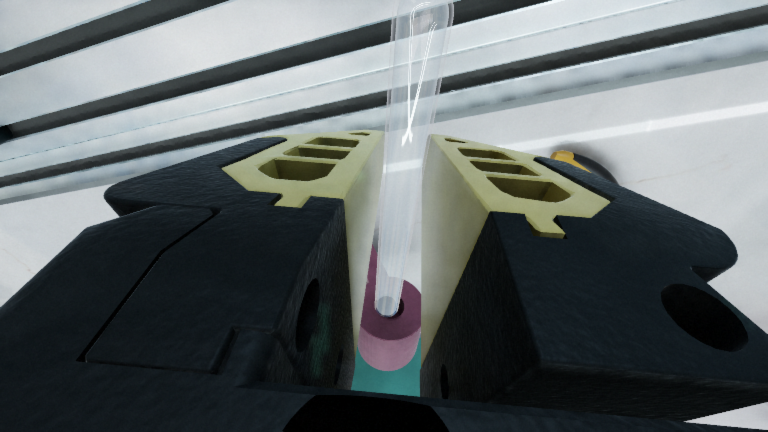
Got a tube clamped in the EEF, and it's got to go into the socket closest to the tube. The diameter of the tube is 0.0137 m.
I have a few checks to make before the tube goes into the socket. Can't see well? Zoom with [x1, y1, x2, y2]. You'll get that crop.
[320, 230, 440, 350]
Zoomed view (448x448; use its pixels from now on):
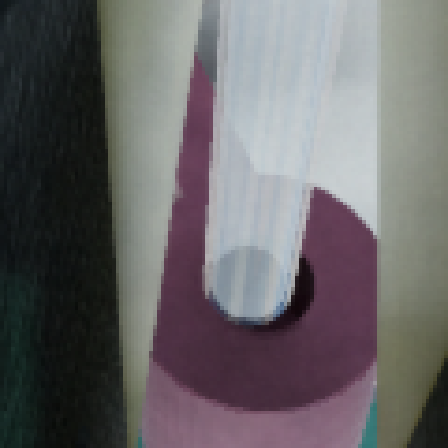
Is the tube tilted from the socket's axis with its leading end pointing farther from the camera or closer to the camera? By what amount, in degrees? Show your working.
Leading end at (248, 282)
50 mm back along its center line: (271, 98)
If it were straight, that would be at (264, 69)
The difference has a component of 27.1 px closer to the camera
At about 6.39 px/mm, that's 27.1 / 6.39 = 4.2 mm
Its back end leans asin(4.2 / 50) = 5° that way, so its leading end points farther from the camera
So: 5° farther
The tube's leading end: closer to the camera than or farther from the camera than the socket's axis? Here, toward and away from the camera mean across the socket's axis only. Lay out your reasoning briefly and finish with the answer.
Leading end at (248, 282), socket at (262, 281)
Gap along the axis ≈ 2.0 mm
Pushed straight in, it lands at (248, 289)
Its miss has a component of 8.7 px closer to the camera
Scale that way ≈ 5.85 px/mm
Offset = 8.7 / 5.85 = 1.5 mm
So: Closer
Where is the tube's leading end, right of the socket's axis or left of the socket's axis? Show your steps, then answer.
Leading end at (248, 282), socket at (262, 281)
Gap along the axis ≈ 2.0 mm
Pushed straight in, it lands at (248, 289)
Its miss has a component of 13.8 px left
Scale that way ≈ 6.44 px/mm
Offset = 13.8 / 6.44 = 2.1 mm
So: Left
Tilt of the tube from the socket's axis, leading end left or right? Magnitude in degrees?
1° left
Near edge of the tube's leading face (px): (244, 325)
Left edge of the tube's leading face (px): (204, 277)
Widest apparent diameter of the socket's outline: 105 px
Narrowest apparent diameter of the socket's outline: 94 px
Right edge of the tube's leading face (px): (293, 287)
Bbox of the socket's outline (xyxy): [210, 236, 314, 330]
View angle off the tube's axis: 25°
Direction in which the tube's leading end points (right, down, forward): [-0.05, 0.67, 0.74]
